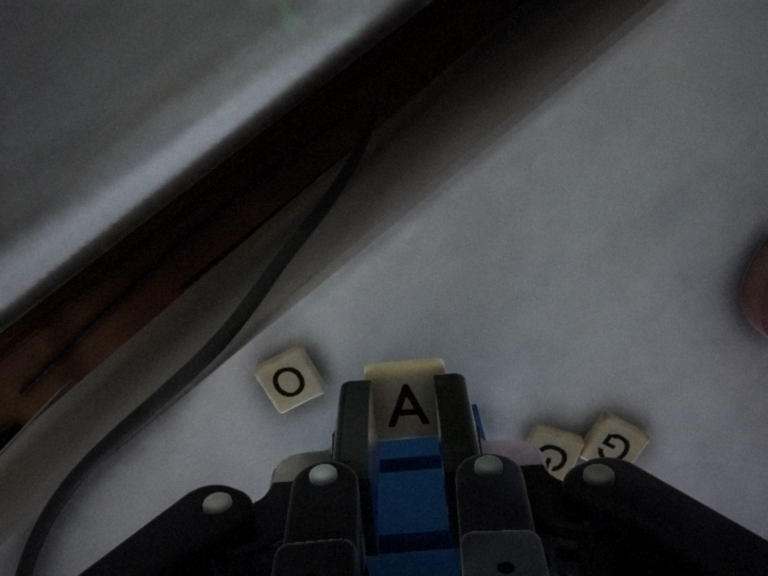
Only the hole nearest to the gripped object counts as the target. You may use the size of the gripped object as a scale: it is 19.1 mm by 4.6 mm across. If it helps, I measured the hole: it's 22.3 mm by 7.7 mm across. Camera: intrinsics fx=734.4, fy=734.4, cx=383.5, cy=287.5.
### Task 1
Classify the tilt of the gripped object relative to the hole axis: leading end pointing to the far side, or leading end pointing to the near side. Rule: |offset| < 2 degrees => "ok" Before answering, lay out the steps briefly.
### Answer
Leading end at (410, 435)
10 mm back along its center line: (406, 398)
If it were straight, that would be at (406, 398)
The difference has a component of 0.1 px to the near side
At about 1.9 px/mm, that's 0.1 / 1.9 = 0.1 mm
Its tail end leans asin(0.1 / 10) = 1° that way, so its leading end points to the far side
Answer: ok
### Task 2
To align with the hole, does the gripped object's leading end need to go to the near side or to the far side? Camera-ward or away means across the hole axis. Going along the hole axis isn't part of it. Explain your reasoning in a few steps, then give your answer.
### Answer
Leading end at (410, 435), hole at (419, 541)
Gap along the axis ≈ 33.6 mm
Pushed straight in, it lands at (421, 550)
Its miss has a component of 9.6 px to the near side
Scale that way ≈ 2.48 px/mm
Offset = 9.6 / 2.48 = 3.9 mm
Answer: Far side
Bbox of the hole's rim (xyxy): [377, 528, 463, 554]
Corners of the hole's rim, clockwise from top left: (377, 535), (460, 528), (463, 547), (377, 554)
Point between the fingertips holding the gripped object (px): (408, 412)
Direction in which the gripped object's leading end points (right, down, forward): [0.09, 0.95, 0.31]
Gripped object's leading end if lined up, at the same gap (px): (408, 428)
